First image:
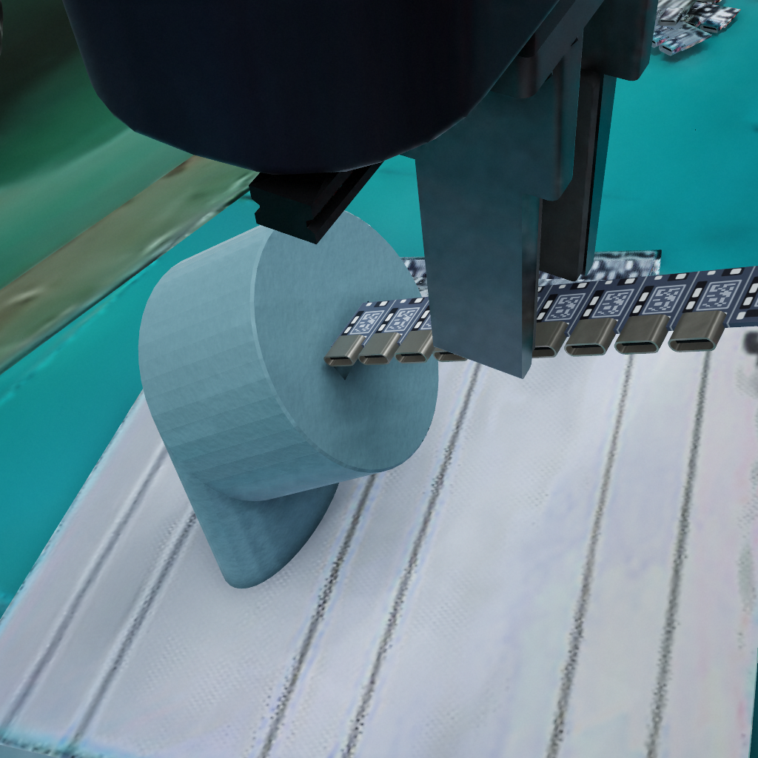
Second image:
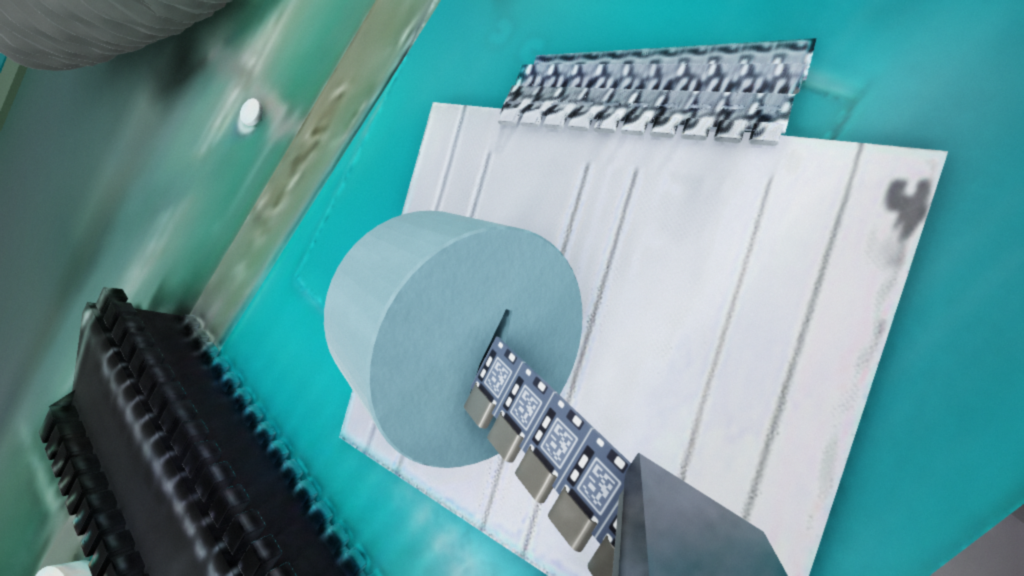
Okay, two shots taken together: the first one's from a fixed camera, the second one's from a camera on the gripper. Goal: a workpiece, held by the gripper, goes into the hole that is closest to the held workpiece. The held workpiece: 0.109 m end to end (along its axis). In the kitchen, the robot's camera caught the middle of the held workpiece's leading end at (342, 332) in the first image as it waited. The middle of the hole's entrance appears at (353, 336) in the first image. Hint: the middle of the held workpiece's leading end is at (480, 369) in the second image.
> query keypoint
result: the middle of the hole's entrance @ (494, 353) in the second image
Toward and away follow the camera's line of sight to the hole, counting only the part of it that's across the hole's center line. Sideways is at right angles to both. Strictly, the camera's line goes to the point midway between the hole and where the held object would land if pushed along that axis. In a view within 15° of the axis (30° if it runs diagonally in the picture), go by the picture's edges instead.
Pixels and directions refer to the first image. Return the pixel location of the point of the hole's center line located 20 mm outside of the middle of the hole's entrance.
(419, 313)
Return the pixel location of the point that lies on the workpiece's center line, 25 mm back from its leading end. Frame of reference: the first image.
(424, 325)
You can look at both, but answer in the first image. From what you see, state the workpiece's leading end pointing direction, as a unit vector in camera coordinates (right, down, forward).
[-0.73, 0.03, 0.69]
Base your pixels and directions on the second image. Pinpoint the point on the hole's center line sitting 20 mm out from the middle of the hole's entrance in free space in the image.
(545, 386)
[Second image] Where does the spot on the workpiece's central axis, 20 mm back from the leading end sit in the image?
(529, 423)
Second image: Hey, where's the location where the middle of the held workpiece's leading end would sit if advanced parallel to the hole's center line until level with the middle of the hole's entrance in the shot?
(476, 366)
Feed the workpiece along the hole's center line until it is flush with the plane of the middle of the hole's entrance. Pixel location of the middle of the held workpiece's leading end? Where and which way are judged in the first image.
(336, 334)
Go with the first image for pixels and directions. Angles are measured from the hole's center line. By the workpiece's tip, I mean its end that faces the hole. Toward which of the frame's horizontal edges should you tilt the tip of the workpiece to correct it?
Toward the bottom edge
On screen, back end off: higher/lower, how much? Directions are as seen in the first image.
Lower, 10.4°
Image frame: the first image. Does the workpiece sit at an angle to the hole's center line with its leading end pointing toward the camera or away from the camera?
away
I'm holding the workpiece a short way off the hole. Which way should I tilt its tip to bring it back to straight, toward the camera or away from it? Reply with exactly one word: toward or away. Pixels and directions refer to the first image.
toward
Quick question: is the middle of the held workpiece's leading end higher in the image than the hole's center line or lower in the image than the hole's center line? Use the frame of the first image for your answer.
higher
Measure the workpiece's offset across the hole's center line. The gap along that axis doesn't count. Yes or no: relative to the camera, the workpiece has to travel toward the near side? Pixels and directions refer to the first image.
No
